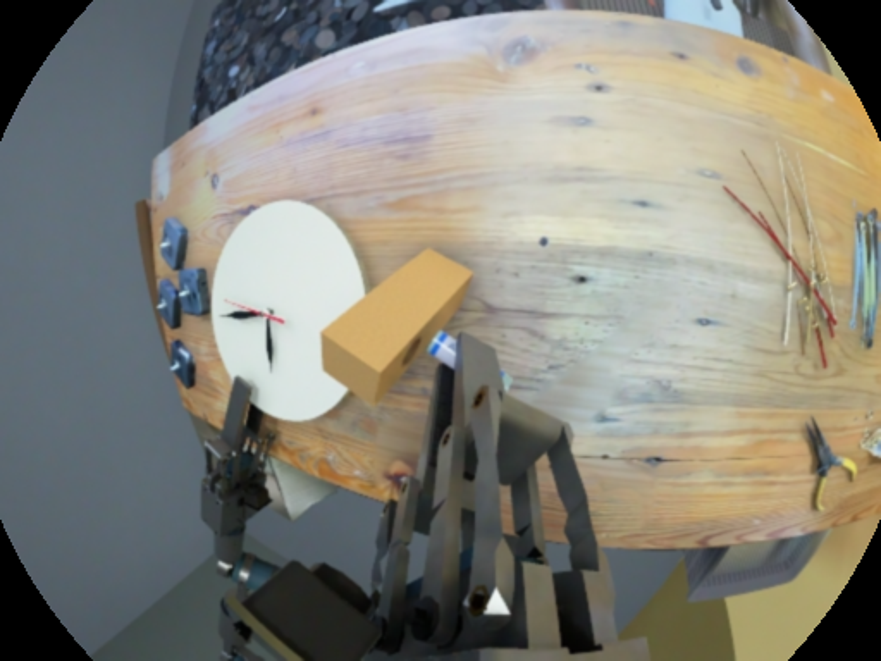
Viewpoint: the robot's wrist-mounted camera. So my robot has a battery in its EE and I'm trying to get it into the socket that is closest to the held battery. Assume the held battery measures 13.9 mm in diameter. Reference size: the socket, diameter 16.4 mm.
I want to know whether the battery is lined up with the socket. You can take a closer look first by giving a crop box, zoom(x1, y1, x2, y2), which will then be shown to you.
zoom(330, 230, 510, 410)
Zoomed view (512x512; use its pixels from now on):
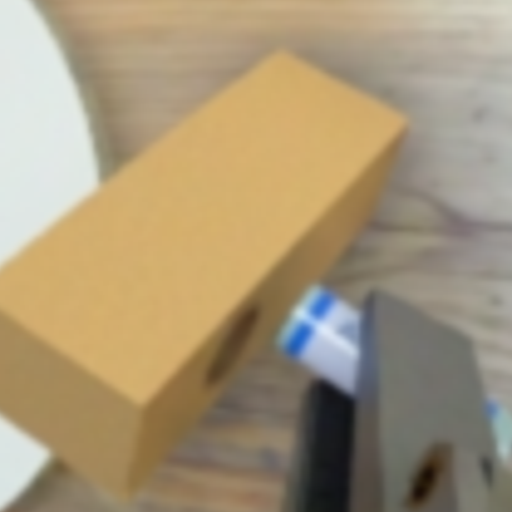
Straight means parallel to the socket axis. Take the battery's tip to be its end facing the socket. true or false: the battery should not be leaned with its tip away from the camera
false
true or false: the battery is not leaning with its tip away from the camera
true
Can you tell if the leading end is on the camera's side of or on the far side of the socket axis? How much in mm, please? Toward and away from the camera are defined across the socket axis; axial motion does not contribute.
Hard to tell from this view: probably between 5.0 mm to the camera's side and 13.0 mm to the far side. A closer look or another angle would help.
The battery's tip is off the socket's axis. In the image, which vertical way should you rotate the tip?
Down
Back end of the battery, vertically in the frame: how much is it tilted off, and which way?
3°, down
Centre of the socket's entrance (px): (232, 346)
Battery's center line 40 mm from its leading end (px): (468, 429)
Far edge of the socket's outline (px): (241, 350)
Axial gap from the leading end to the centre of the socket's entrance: 5.9 mm
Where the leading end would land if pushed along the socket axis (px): (268, 297)
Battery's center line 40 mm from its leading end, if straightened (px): (475, 422)
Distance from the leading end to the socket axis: 12.3 mm
